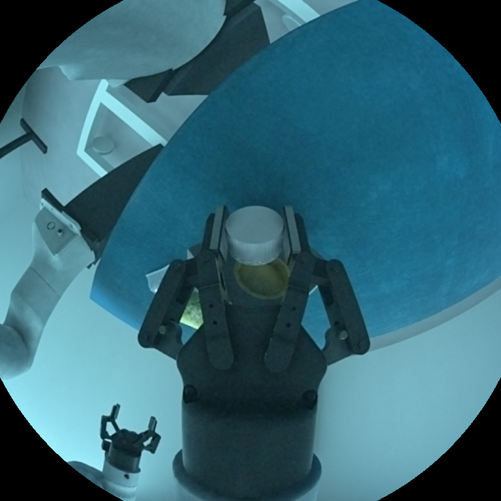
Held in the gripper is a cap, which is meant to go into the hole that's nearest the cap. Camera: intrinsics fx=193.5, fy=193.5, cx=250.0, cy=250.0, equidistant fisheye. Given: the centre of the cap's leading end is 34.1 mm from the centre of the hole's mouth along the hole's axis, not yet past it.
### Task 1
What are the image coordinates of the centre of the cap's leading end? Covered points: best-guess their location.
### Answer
[255, 243]
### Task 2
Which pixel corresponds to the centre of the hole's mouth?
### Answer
[263, 273]
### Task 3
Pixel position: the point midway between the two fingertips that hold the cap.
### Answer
[255, 217]
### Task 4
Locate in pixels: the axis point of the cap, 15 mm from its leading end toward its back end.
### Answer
[254, 229]
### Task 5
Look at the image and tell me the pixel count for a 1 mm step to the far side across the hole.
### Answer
0.8
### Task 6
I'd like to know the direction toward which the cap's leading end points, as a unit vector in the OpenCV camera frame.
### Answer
[0.04, 0.66, 0.75]
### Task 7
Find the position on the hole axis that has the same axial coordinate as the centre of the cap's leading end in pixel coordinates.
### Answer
[275, 246]
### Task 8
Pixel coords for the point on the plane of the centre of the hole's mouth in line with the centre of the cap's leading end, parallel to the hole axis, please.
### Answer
[246, 271]
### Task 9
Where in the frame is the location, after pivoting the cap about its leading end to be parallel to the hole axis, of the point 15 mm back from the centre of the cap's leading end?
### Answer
[260, 228]
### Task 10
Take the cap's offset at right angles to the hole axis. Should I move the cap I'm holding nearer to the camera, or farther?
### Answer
I should move it farther.
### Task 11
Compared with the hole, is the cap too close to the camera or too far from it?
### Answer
Too close
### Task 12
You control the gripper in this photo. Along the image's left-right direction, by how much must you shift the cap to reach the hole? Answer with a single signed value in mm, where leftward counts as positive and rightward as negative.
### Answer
-15.1 mm
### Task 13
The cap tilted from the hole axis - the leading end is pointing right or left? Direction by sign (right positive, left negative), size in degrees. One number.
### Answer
13
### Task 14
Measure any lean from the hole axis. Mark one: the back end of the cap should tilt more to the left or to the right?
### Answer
right
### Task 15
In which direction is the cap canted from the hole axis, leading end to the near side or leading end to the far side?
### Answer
far side
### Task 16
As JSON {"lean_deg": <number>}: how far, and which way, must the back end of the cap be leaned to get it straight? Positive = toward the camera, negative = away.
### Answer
{"lean_deg": -7}
